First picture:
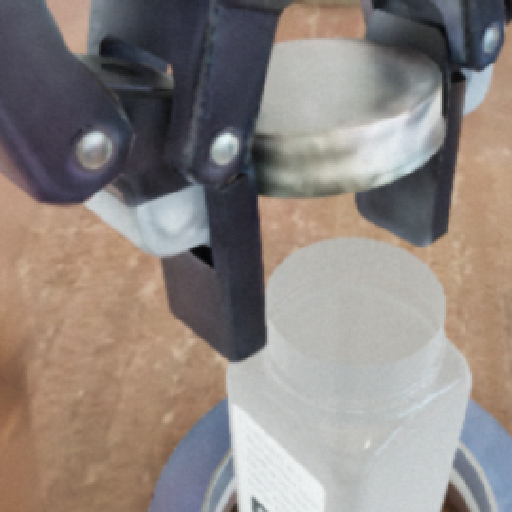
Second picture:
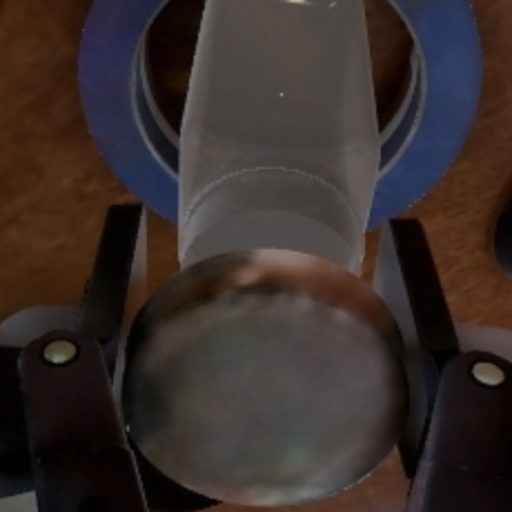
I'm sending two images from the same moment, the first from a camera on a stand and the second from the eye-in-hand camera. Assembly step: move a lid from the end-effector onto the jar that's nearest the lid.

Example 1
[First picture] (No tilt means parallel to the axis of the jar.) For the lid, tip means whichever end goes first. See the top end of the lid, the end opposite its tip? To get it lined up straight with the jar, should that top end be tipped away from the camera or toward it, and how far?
Toward the camera, 7 degrees.
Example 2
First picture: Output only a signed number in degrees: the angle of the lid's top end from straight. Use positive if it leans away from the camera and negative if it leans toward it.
7
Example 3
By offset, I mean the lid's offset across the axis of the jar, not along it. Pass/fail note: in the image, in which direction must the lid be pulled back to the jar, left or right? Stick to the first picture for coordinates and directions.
Right
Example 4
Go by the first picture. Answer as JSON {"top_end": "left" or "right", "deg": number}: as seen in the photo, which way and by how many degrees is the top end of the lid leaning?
{"top_end": "left", "deg": 7}
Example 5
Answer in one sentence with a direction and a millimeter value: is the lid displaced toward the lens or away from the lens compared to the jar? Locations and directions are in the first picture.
It is displaced 7.1 mm away from the lens.
